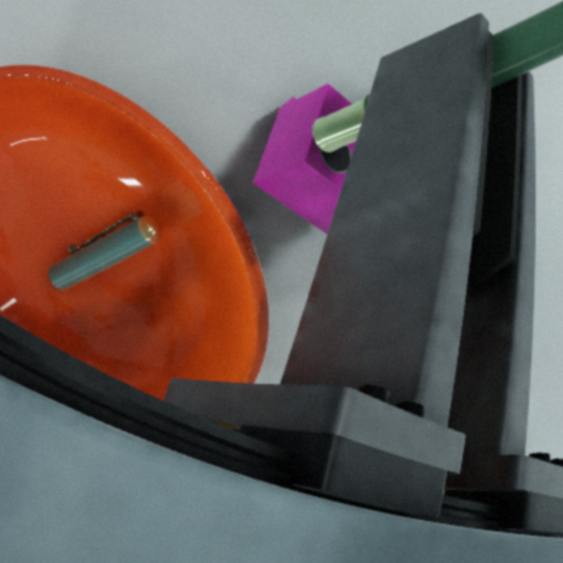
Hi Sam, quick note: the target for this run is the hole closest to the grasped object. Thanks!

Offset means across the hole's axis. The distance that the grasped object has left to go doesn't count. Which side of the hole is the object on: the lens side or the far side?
the lens side
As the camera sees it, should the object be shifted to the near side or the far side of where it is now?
the far side
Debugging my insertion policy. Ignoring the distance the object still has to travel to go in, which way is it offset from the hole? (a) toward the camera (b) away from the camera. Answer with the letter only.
a
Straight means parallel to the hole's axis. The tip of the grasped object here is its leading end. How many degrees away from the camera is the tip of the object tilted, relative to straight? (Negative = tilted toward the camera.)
-4°
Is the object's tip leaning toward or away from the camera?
It's leaning toward the camera.
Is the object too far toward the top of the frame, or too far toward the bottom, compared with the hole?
Too far toward the top
